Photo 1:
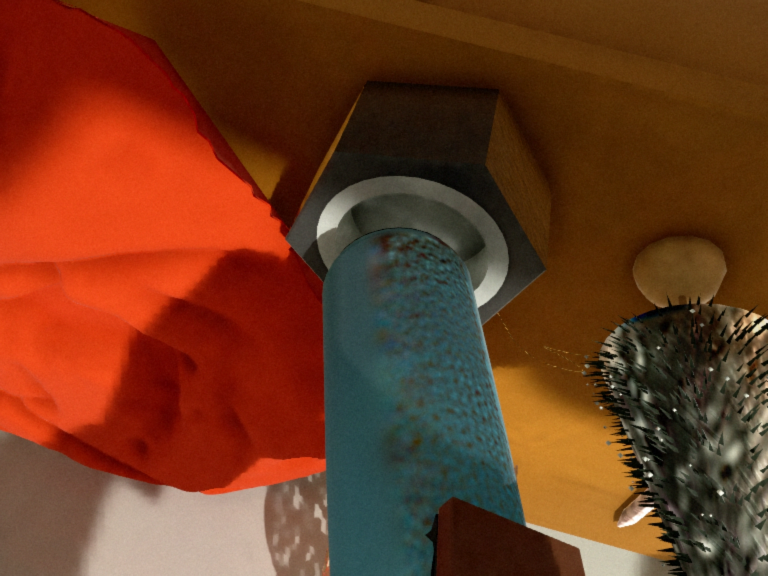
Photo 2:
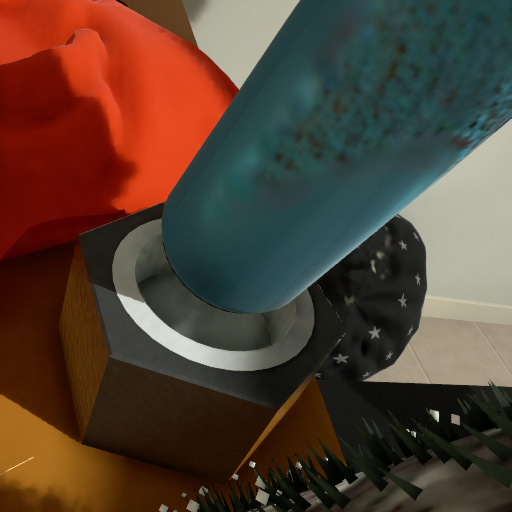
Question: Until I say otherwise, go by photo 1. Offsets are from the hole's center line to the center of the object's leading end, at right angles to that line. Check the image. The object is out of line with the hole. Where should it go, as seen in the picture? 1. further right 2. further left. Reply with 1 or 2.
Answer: 1

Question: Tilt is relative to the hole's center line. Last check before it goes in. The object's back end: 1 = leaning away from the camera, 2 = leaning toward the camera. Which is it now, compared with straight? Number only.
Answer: 2

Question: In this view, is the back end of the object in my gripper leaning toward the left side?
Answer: No

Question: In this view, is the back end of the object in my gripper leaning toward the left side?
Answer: No
